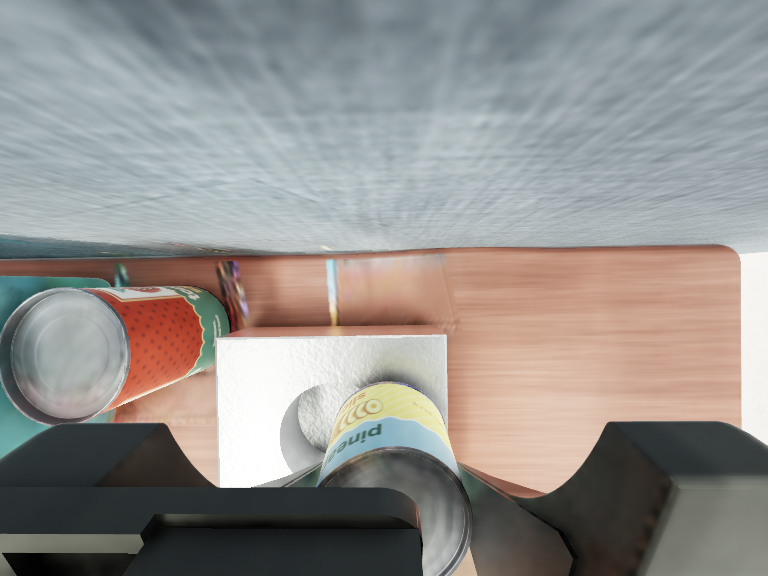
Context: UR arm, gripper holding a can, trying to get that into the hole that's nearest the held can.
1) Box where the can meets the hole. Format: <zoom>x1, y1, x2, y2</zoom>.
<zoom>260, 226, 610, 576</zoom>
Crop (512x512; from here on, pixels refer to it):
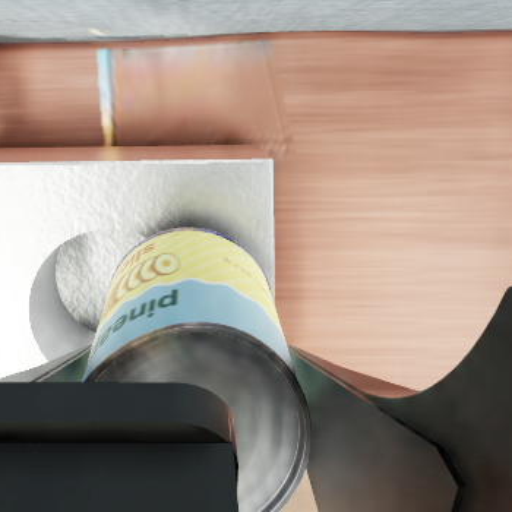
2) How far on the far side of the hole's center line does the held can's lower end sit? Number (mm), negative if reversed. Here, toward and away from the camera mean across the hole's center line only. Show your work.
Leading end at x=189, y=305, hole at x=107, y=309
Gap along the axis ≈ 5.1 mm
Pushed straight in, it lands at x=189, y=298
Its miss has a component of 28.2 px to the near side
Scale that way ≈ 2.45 px/mm
Offset = 28.2 / 2.45 = 11.5 mm
Answer: -11.5
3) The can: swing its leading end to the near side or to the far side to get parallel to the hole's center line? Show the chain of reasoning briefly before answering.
If it were straight, the can would be seen about 28° from end-on
It's seen about 35° from end-on
Its back end leans 35 - 28 = 7° to the far side, so its leading end points to the near side
Answer: far side
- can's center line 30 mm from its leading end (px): x=188, y=365
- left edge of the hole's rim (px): x=29, y=291
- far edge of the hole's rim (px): x=91, y=387
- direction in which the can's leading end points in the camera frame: [0.02, -0.14, 0.99]
